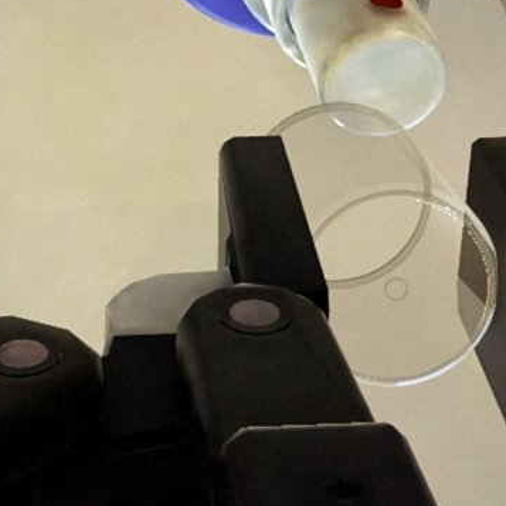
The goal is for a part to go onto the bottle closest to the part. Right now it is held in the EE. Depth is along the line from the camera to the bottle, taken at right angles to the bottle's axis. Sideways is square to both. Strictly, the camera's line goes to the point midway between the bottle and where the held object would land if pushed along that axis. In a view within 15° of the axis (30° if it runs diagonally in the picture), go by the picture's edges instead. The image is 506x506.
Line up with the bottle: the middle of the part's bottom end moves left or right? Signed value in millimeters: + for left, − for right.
-10.0
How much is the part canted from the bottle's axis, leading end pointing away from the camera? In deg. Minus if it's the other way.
+22
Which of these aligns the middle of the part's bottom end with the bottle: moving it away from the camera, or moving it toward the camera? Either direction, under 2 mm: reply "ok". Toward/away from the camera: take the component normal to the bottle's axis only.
toward
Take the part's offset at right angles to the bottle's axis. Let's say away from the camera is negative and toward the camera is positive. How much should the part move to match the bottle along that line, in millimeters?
+6.4 mm
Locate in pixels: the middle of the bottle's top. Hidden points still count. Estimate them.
(385, 85)
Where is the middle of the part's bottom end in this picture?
(336, 195)
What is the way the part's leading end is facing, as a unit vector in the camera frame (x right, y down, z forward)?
[-0.04, -0.19, 0.98]
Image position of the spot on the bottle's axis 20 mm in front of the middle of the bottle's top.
(423, 181)
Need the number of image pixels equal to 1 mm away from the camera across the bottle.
6.6
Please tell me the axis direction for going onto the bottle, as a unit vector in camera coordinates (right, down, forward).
[-0.09, -0.54, 0.83]
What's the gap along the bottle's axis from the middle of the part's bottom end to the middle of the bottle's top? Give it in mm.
9.3 mm
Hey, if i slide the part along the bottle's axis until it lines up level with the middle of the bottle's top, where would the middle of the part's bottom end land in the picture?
(322, 151)
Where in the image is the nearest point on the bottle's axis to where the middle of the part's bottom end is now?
(402, 128)
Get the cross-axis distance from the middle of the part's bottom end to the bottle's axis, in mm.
11.9 mm
